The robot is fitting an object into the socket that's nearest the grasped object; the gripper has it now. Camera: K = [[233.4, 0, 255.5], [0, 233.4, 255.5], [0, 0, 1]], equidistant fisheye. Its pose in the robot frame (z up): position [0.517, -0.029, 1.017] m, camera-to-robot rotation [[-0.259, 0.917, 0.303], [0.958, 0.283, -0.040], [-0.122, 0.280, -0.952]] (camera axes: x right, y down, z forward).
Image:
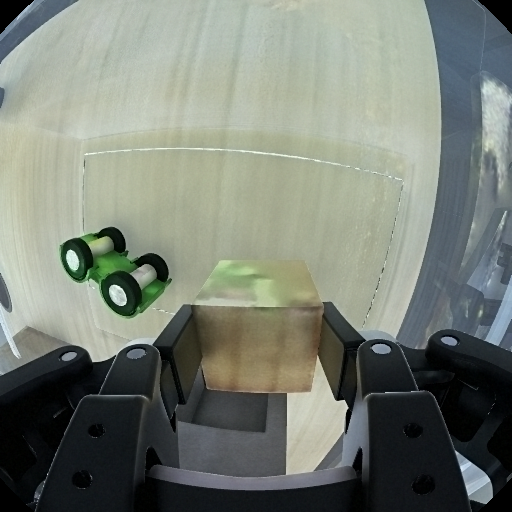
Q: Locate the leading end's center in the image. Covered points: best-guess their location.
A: (261, 356)

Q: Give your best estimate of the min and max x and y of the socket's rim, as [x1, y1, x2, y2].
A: [171, 358, 270, 432]

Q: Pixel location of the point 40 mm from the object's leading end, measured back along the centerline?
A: (260, 290)

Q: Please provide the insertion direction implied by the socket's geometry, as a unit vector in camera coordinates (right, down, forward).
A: [0.02, 0.96, 0.28]

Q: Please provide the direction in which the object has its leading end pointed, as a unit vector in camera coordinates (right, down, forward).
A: [0.02, 0.96, 0.29]

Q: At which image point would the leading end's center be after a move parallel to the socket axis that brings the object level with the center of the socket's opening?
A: (261, 385)

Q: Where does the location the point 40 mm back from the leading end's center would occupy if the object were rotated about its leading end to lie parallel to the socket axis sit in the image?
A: (260, 289)

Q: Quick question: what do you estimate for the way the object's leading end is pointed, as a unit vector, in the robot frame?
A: [0.96, 0.28, -0.01]

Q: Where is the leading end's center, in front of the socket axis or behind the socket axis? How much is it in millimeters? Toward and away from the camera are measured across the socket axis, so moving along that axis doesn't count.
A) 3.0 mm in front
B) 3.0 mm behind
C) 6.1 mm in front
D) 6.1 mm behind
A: B

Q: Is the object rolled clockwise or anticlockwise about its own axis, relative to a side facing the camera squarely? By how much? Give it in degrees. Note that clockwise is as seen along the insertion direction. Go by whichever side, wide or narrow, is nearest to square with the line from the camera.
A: clockwise, 3 degrees

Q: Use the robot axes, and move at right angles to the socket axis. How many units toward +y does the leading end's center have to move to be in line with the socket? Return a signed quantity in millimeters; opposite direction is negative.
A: -18.9

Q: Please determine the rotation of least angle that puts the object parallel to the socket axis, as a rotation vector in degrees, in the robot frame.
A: [0, -1, 0]

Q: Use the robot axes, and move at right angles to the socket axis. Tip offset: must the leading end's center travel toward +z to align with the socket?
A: yes
